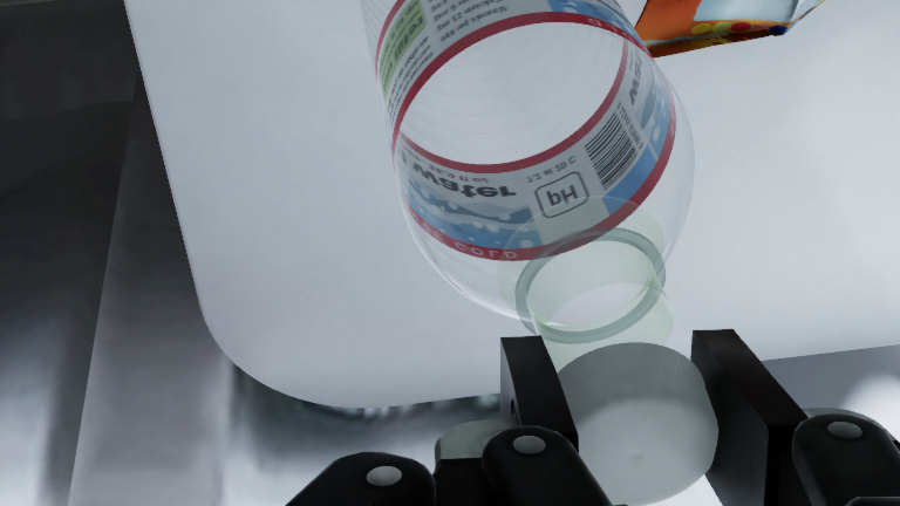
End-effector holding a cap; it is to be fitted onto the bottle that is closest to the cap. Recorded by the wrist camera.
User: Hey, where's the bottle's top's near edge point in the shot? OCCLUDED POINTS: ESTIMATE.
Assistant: (571, 238)
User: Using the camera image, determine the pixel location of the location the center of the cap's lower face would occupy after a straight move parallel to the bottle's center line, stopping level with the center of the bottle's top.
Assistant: (584, 301)
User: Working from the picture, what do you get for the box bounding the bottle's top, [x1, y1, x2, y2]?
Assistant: [515, 232, 666, 344]
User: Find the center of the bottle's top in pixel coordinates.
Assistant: (591, 291)
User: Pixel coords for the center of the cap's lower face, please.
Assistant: (622, 404)
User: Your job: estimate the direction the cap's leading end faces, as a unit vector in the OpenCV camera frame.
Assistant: [-0.05, -0.59, 0.81]
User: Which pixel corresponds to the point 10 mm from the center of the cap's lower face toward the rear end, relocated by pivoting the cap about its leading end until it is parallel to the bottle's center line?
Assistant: (640, 452)
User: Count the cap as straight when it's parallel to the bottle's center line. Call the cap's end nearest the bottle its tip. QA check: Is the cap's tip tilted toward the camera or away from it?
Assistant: The tip is tilted 7° away from the camera.
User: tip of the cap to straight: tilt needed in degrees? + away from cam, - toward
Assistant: -7°
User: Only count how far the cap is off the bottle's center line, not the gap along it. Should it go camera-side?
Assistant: Yes.
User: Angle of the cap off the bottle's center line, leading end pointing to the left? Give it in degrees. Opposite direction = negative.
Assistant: -4
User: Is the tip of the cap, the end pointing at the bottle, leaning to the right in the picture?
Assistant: Yes
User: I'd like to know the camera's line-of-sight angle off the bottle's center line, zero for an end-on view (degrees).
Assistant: 46
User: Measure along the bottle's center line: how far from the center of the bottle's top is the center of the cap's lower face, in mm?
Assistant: 25 mm
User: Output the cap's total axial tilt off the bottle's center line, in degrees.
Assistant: 8
